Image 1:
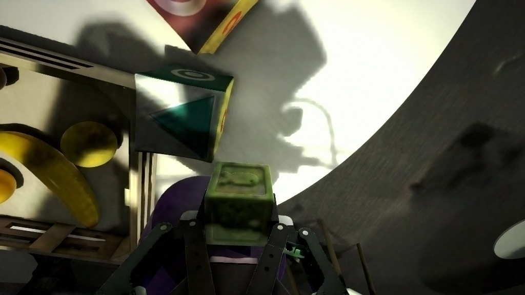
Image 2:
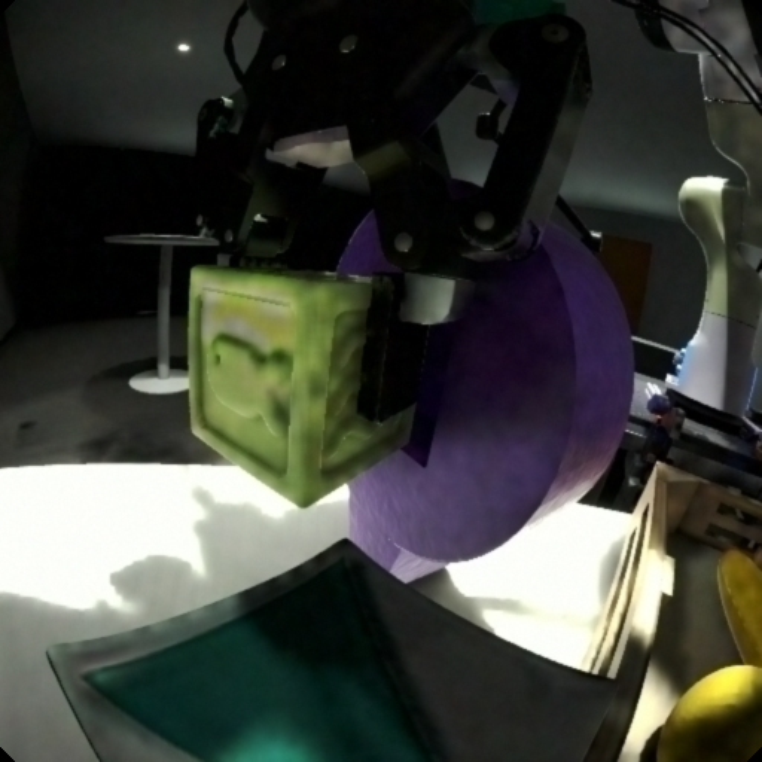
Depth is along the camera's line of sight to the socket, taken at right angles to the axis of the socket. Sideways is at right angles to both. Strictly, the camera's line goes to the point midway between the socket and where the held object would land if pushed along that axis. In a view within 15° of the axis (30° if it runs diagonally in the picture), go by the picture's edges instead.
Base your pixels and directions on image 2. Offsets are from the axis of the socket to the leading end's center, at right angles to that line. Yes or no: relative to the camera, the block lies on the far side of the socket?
Yes
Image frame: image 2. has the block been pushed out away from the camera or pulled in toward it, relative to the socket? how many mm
pushed out away from the camera, 2.2 mm
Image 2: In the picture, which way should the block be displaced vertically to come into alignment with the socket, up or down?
Down
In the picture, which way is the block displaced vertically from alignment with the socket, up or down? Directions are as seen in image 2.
Up
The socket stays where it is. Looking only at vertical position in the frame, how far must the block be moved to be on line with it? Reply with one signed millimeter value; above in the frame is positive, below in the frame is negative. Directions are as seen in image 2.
-7.6 mm
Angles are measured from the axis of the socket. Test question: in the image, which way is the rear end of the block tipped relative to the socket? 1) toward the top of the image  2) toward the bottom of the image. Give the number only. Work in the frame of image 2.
2
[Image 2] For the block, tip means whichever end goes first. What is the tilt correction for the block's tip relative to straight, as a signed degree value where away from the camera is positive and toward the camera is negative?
-24°
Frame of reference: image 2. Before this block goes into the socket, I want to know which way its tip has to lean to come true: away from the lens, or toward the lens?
Toward the lens
